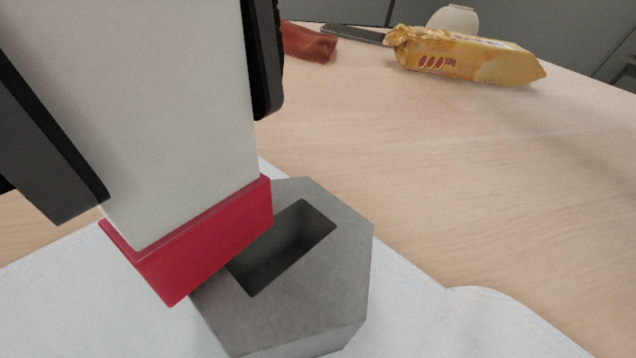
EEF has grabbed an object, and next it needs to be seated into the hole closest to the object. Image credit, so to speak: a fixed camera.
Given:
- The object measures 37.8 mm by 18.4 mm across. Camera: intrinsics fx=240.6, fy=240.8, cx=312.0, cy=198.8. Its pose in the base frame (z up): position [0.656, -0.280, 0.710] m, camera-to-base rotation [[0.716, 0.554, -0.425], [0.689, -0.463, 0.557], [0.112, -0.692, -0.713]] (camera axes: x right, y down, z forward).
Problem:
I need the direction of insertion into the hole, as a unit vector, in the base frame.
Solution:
[0.00, 0.00, -1.00]

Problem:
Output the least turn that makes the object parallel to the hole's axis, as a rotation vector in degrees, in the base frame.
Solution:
[0, 4, 0]

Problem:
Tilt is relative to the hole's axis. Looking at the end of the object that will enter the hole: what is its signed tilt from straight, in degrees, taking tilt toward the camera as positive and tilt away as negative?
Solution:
4°

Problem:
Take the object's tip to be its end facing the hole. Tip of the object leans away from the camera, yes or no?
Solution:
No

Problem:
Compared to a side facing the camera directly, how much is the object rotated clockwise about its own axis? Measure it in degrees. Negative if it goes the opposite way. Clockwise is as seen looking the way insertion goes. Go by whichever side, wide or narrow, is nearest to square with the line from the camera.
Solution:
-21

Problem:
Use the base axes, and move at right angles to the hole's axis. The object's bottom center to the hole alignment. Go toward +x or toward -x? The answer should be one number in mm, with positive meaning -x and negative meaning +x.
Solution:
-12.3

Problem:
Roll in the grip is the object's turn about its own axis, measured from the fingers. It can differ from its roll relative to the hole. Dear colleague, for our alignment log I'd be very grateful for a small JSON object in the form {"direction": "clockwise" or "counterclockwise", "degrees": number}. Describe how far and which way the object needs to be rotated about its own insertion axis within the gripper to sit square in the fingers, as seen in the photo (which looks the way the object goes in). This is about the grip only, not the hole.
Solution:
{"direction": "counterclockwise", "degrees": 6}

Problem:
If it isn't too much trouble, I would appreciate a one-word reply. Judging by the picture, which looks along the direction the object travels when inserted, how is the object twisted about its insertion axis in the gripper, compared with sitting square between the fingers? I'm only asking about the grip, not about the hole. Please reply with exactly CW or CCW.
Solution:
CW

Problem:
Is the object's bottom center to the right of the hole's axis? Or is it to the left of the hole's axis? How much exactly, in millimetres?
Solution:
left, 21.9 mm

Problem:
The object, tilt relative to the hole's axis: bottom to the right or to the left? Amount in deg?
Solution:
right, 2°

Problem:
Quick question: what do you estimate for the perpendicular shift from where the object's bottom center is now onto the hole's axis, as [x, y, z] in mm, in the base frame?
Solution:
[12.3, 18.3, 0.0]

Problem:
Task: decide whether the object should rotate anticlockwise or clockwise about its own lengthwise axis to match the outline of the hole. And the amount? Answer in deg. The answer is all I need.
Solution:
clockwise, 6°

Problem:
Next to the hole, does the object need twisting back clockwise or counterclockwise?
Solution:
clockwise

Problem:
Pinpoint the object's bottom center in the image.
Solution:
[212, 244]

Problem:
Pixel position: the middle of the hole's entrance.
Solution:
[281, 239]

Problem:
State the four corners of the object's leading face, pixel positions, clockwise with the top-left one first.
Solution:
[135, 269], [240, 200], [275, 224], [170, 310]

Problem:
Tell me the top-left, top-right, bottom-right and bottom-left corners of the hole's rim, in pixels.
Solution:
[214, 254], [302, 197], [338, 226], [251, 298]

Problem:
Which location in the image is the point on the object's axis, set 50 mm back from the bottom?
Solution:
[146, 73]

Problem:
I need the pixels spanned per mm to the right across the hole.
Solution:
2.9

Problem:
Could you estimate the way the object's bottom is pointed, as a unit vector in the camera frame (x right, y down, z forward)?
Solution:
[-0.06, 0.73, 0.68]

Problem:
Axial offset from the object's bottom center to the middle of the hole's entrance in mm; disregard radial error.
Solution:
1.2 mm

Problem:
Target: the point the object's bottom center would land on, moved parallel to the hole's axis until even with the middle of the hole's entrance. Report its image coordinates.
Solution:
[212, 246]
